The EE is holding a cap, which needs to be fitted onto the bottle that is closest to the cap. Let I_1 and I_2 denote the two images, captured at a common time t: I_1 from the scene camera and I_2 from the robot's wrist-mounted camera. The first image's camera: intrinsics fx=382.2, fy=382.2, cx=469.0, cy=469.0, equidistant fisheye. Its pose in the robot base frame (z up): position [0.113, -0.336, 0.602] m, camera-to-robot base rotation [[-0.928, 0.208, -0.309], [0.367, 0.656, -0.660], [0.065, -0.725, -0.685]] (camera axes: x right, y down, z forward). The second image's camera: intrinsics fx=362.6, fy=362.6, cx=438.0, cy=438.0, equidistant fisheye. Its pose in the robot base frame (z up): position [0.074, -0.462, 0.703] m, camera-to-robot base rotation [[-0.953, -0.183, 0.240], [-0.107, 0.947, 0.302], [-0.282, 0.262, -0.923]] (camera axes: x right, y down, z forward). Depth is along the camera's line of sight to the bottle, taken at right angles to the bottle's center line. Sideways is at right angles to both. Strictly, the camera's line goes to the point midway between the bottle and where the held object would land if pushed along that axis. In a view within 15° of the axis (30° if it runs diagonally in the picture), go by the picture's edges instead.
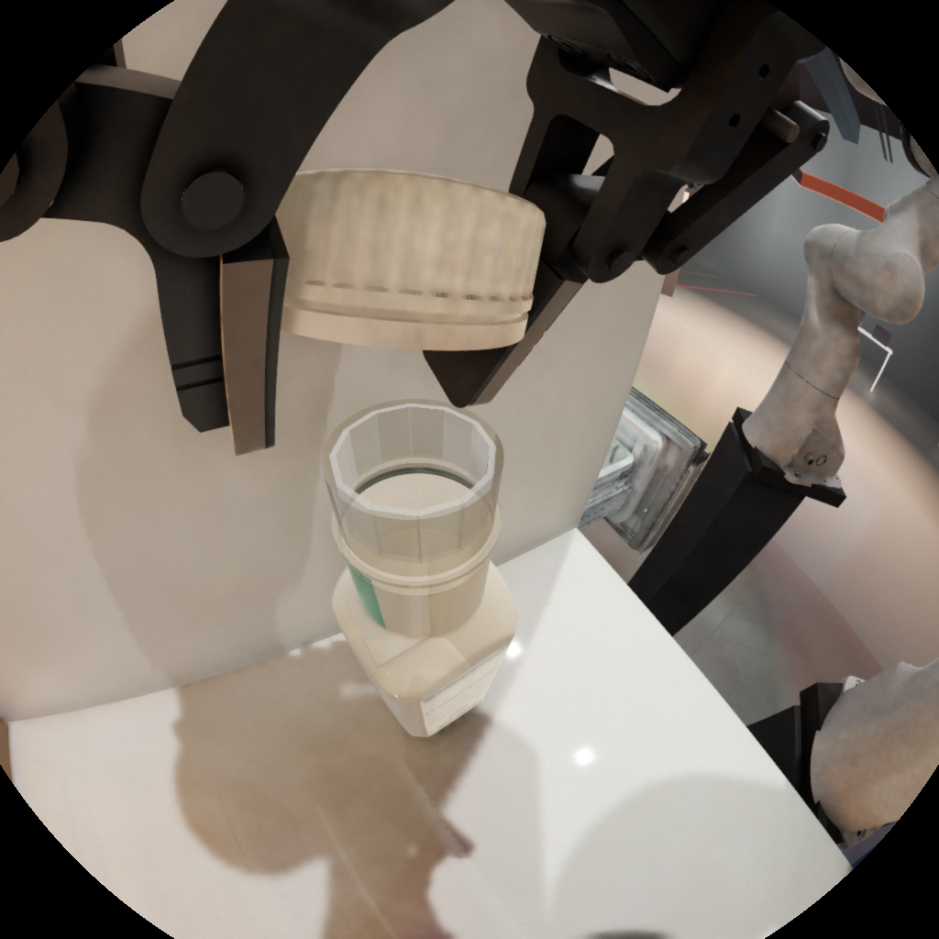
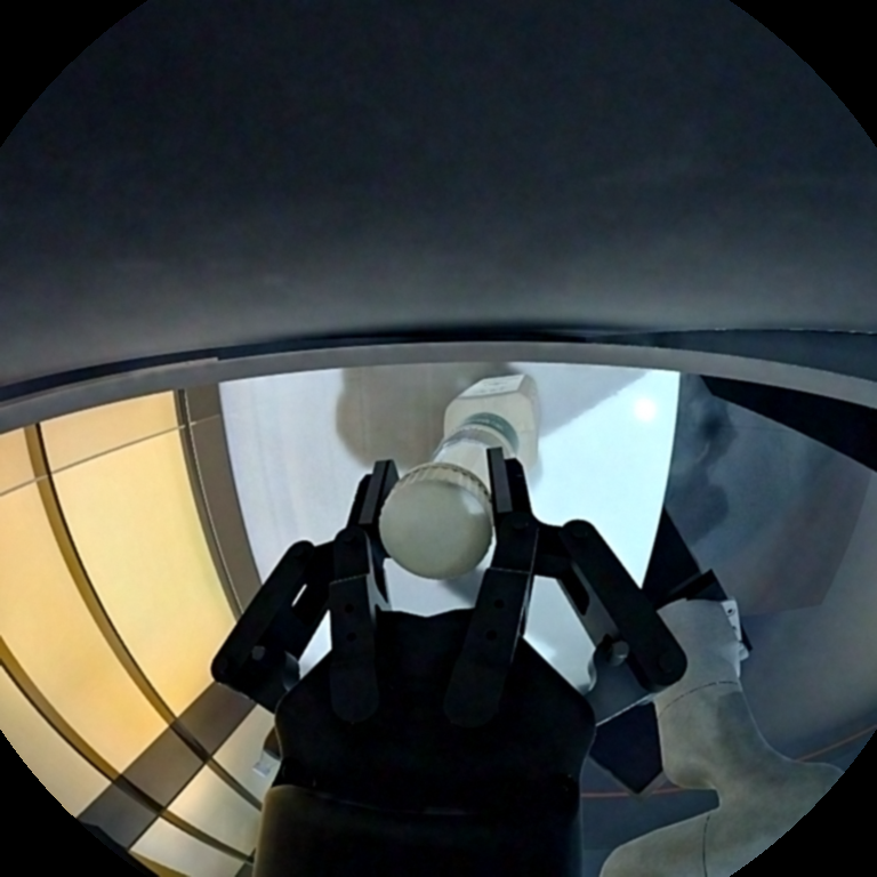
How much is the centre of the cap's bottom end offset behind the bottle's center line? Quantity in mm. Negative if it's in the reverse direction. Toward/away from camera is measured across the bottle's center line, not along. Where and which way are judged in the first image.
-3.2
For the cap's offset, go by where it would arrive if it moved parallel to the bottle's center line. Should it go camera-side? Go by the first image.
No.
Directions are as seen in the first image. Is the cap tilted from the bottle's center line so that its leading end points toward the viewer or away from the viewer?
Toward
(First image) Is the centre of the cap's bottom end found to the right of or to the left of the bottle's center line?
Left
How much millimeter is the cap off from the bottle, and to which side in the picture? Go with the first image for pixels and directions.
2.5 mm to the left
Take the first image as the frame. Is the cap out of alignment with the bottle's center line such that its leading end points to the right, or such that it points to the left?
Left
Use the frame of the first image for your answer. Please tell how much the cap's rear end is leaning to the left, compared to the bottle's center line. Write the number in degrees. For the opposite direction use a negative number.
-7.5
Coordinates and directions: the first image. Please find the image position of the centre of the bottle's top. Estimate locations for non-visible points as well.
(412, 450)
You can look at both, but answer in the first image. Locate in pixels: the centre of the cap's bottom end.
(393, 309)
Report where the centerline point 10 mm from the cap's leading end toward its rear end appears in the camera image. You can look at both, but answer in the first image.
(401, 247)
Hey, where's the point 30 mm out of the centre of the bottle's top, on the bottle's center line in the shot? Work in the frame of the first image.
(409, 313)
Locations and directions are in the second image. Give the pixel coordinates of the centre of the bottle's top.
(467, 478)
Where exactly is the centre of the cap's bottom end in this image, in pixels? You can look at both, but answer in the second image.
(441, 512)
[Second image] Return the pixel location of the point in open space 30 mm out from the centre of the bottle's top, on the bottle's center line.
(451, 506)
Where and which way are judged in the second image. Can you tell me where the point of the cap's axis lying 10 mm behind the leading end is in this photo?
(438, 522)
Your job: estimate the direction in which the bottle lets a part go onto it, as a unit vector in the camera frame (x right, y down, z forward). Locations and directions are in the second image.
[0.28, -0.26, 0.92]
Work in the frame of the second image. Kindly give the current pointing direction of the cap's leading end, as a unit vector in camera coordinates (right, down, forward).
[0.12, -0.20, 0.97]
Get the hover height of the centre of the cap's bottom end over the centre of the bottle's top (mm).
32.0 mm
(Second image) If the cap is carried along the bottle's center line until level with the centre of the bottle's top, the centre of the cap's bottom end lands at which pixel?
(460, 481)
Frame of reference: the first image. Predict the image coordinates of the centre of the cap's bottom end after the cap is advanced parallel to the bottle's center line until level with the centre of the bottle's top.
(401, 461)
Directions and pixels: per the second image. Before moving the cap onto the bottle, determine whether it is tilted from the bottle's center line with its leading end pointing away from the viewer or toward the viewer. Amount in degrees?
Away, 8.2 degrees
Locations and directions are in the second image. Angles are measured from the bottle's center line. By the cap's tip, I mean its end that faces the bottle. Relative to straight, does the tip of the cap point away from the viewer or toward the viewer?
away
